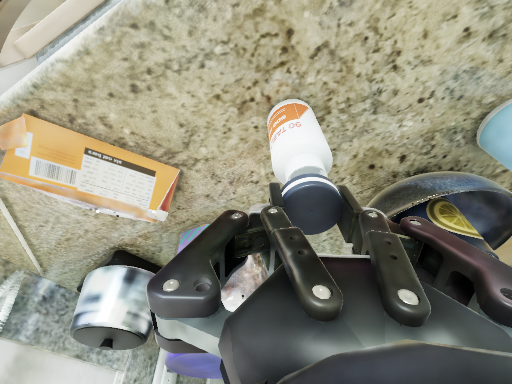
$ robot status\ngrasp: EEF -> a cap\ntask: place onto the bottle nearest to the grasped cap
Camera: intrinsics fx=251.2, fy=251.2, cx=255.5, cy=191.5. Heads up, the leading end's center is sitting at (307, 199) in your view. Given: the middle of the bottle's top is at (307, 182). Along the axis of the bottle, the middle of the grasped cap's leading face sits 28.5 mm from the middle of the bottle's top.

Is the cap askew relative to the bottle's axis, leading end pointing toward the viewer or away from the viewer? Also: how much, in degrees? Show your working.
If it were straight, the cap would be seen about 45° from end-on
It's seen about 35° from end-on
Its back end leans 45 - 35 = 10° toward the viewer, so its leading end points away from the viewer
Final answer: 10° away
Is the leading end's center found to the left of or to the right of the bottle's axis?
Left
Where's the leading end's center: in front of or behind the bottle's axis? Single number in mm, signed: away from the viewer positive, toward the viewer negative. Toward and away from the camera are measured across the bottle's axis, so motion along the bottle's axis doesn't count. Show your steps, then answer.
Leading end at (307, 199), bottle at (307, 182)
Gap along the axis ≈ 28.5 mm
Pushed straight on, it lands at (301, 173)
Its miss has a component of 10.2 px toward the viewer
Scale that way ≈ 1.0 px/mm
Offset = 10.2 / 1.0 = 10.2 mm
Final answer: -10.2
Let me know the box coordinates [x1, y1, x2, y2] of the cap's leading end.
[278, 172, 338, 222]
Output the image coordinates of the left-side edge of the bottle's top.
(287, 187)
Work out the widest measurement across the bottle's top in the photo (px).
41
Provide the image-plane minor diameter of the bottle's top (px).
30
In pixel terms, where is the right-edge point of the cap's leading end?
(338, 191)
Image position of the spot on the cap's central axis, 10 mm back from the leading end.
(310, 208)
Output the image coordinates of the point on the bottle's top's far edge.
(310, 196)
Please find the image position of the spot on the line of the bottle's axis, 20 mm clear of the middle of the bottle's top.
(312, 199)
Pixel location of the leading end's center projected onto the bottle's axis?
(314, 208)
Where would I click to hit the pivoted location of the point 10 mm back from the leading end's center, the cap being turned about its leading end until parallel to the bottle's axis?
(310, 209)
